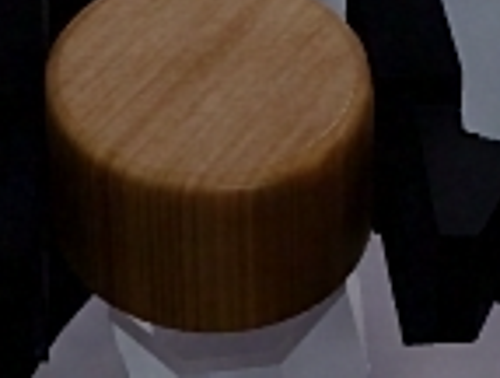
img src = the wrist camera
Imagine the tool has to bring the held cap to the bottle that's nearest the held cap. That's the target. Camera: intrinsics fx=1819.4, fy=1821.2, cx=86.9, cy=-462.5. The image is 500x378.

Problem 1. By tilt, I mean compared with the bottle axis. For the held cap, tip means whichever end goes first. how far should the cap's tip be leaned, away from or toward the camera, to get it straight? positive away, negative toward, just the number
+6°
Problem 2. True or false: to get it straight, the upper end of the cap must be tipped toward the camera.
True
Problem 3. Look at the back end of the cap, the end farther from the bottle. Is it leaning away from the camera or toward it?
Away
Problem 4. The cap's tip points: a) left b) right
a
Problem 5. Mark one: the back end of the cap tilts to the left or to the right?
right
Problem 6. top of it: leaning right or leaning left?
right
